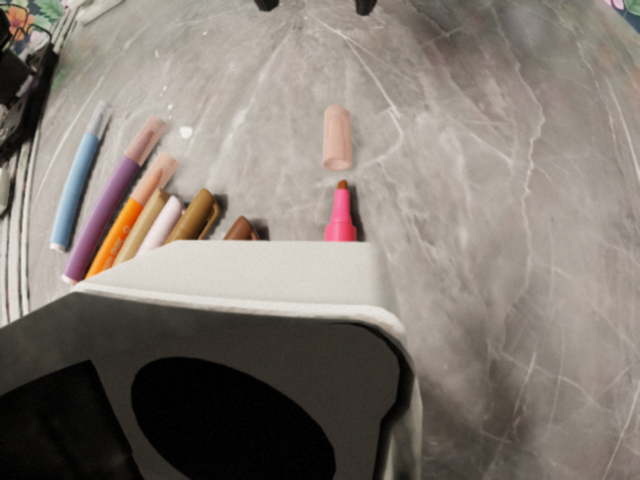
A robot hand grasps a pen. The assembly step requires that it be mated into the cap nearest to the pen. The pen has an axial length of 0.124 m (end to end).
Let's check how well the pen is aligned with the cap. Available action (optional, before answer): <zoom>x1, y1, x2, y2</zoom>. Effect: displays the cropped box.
<zoom>290, 130, 390, 230</zoom>
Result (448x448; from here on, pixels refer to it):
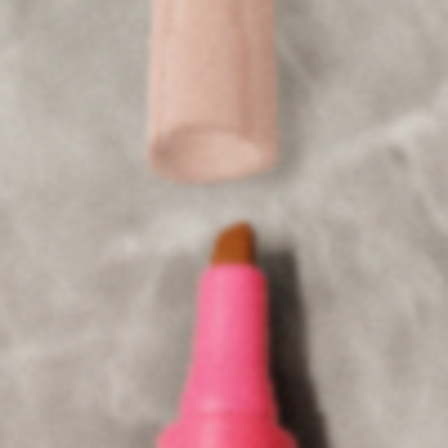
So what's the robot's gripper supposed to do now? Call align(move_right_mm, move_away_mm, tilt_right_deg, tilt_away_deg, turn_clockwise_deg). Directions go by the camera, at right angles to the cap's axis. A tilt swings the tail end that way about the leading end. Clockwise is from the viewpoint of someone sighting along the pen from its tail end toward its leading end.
align(-3.7, -0.3, 2, 1, 0)
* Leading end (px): (239, 221)
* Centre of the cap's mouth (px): (208, 155)
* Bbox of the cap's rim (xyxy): [163, 132, 252, 176]
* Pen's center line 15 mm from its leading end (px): (234, 340)
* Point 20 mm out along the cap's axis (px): (206, 309)
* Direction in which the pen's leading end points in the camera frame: [0.06, -0.96, 0.28]
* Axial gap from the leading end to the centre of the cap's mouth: 8.6 mm
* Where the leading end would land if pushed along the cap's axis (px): (239, 156)
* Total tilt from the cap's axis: 2.1 degrees
